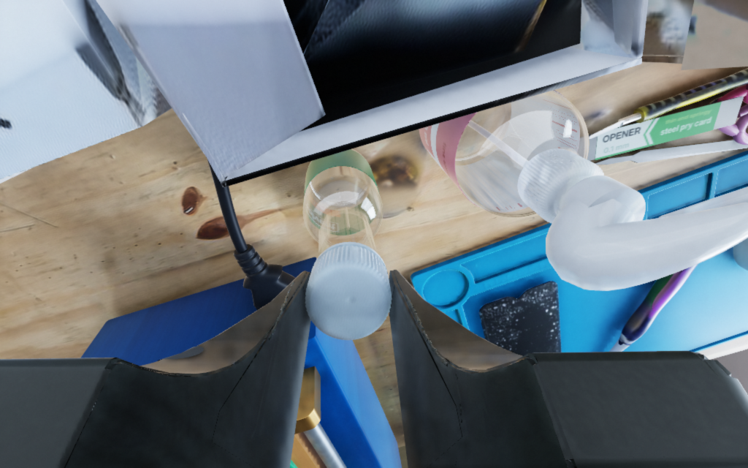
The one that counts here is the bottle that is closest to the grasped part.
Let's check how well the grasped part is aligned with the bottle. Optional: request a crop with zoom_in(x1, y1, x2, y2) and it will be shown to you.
zoom_in(280, 170, 450, 340)
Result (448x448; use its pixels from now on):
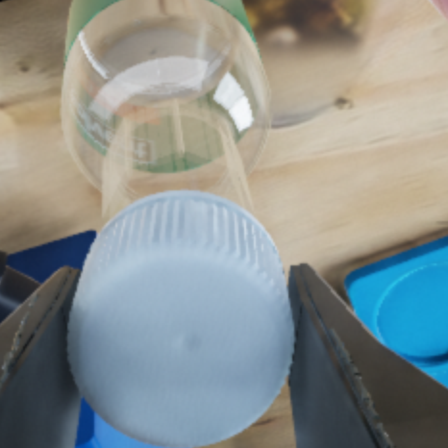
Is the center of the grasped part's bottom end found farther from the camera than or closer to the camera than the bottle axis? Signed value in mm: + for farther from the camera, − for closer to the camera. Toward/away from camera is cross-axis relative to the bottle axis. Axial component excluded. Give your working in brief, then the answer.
Leading end at (183, 285), bottle at (179, 217)
Gap along the axis ≈ 18.6 mm
Pushed straight on, it lands at (176, 221)
Its miss has a component of 3.8 px farther from the camera
Scale that way ≈ 4.8 px/mm
Offset = 3.8 / 4.8 = 0.8 mm
Answer: 0.8
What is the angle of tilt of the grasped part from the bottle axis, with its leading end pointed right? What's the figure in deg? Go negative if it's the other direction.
4
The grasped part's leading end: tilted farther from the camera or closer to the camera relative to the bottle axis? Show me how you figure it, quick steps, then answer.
Leading end at (183, 285)
20 mm back along its center line: (181, 341)
If it were straight, that would be at (194, 370)
The difference has a component of 28.0 px closer to the camera
At about 5.5 px/mm, that's 28.0 / 5.5 = 5.1 mm
Its tail end leans asin(5.1 / 20) = 15° that way, so its leading end points farther from the camera
Answer: farther
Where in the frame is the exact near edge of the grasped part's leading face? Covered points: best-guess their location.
(173, 189)
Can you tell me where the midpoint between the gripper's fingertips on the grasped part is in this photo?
(183, 256)
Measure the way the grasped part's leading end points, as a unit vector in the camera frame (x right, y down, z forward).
[-0.04, -0.27, 0.96]
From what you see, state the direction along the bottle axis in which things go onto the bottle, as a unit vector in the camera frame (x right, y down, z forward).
[-0.13, -0.50, 0.86]
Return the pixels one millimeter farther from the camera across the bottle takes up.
4.8
